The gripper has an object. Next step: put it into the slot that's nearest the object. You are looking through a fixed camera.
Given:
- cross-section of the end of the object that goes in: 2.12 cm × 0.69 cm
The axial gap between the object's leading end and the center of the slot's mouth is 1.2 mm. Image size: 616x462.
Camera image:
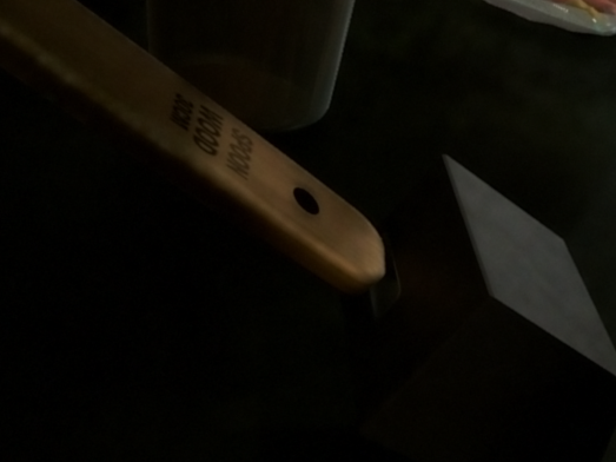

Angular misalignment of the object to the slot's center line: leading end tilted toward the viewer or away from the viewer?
Away

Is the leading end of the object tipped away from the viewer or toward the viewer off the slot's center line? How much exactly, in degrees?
Away, 1.9°

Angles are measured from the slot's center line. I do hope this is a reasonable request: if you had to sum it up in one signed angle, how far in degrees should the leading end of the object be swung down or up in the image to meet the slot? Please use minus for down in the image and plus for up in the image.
+4.0°

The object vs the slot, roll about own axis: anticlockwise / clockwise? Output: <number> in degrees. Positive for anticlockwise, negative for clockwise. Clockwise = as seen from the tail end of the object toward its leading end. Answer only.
-8.1

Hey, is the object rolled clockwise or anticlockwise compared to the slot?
Clockwise
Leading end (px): (376, 271)
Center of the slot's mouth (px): (381, 274)
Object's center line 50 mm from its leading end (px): (155, 111)
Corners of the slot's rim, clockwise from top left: (386, 232), (400, 292), (374, 320), (363, 258)
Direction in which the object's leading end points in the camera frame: [0.65, 0.49, 0.58]
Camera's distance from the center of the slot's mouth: 20.1 cm
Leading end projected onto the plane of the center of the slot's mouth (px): (381, 274)
